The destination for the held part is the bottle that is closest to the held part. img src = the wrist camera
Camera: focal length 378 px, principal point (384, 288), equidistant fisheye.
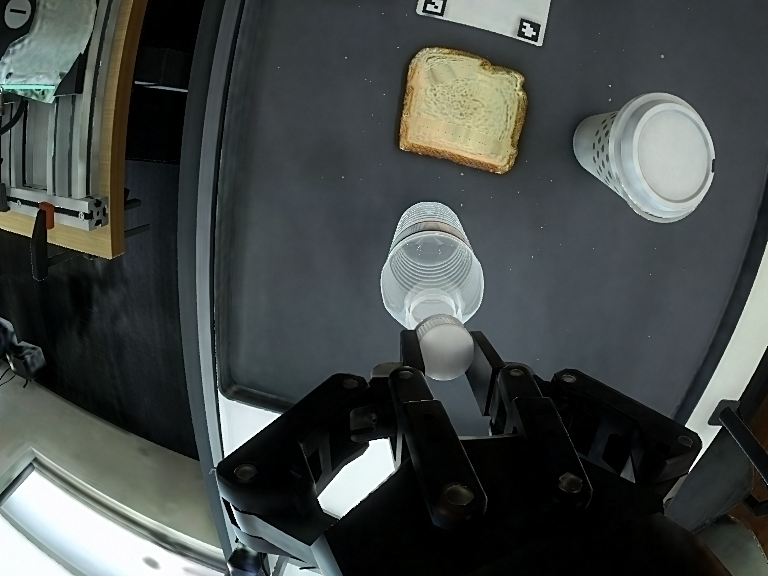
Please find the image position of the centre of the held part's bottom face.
(439, 342)
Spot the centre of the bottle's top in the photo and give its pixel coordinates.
(432, 320)
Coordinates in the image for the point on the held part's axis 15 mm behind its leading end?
(445, 352)
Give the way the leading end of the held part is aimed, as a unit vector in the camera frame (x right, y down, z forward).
[-0.04, -0.14, 0.99]
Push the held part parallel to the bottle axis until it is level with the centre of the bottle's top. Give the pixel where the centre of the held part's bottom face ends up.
(439, 336)
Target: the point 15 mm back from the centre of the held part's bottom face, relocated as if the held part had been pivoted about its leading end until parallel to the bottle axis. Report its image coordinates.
(439, 359)
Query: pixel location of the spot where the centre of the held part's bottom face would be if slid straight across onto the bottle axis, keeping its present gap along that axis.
(432, 326)
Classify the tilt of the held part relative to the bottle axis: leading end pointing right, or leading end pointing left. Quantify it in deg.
left, 10 degrees
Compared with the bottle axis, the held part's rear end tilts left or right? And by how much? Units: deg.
right, 10 degrees
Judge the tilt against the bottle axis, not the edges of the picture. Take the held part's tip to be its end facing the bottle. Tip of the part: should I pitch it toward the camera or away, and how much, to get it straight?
Toward, 13°
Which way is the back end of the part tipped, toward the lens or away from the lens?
Toward the lens
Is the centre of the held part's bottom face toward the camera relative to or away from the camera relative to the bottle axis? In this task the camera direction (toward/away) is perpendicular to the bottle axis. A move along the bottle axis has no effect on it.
away
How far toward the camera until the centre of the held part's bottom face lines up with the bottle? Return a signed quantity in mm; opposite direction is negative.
8.2
